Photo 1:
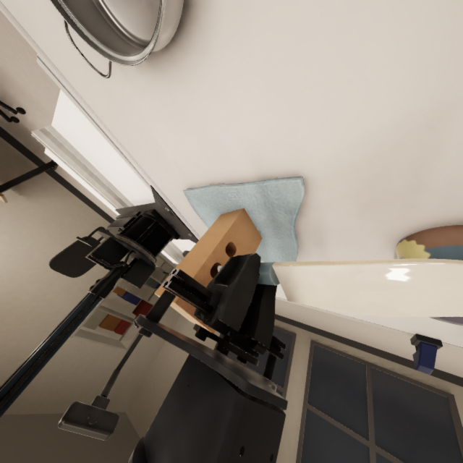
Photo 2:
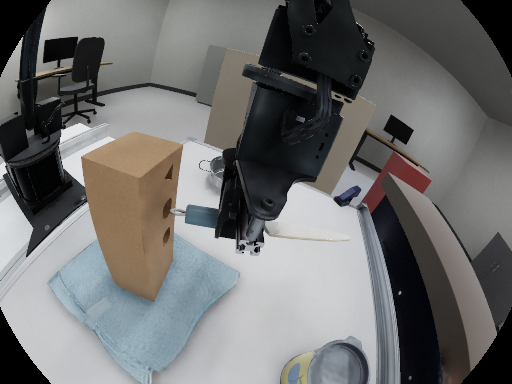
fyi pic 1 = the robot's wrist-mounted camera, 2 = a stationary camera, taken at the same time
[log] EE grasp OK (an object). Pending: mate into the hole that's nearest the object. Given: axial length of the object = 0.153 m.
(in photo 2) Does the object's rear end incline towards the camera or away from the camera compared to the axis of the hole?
Away
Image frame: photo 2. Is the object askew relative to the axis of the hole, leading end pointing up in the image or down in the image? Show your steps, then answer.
Leading end at (169, 210)
50 mm back along its center line: (236, 222)
If it were straight, that would be at (234, 231)
The difference has a component of 9.2 px up in the image
At about 1.37 px/mm, that's 9.2 / 1.37 = 6.7 mm
Its rear end leans asin(6.7 / 50) = 8° that way, so its leading end points down in the image
=> Down
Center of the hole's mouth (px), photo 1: (217, 271)
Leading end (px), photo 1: (218, 271)
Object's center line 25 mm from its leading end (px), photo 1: (234, 271)
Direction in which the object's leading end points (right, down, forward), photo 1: [-0.61, 0.19, 0.77]
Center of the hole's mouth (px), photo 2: (167, 209)
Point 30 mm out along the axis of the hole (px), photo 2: (205, 222)
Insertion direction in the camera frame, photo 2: [-0.95, -0.29, -0.10]
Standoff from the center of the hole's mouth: 2.1 mm
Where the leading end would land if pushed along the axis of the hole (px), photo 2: (167, 209)
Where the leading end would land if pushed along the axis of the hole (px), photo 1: (217, 271)
